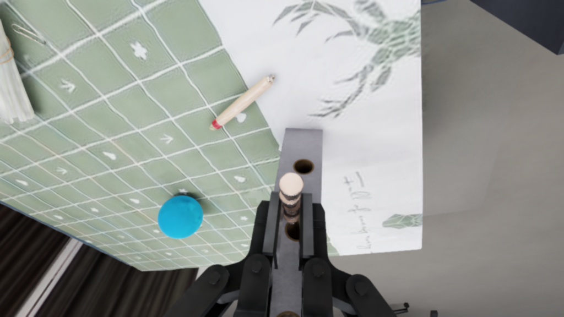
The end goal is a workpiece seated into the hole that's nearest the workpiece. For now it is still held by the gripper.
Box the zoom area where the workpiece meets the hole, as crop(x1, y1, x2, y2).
crop(240, 150, 340, 250)
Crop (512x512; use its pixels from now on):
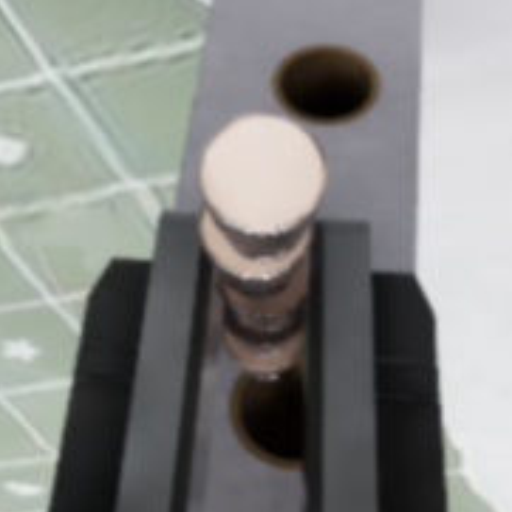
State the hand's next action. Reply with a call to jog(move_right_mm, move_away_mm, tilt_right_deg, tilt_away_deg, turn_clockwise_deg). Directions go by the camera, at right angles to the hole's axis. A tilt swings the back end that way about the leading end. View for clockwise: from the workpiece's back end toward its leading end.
jog(4.3, -4.0, 0, 18, 0)
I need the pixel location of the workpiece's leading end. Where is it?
(265, 352)
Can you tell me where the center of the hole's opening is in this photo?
(295, 406)
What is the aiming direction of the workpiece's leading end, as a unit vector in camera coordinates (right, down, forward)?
[0.05, 0.43, 0.90]
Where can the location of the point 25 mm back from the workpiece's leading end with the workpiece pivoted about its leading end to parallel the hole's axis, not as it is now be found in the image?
(262, 255)
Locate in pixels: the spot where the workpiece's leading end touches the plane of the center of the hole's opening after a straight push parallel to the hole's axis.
(266, 382)
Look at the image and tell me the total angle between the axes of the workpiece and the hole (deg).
18
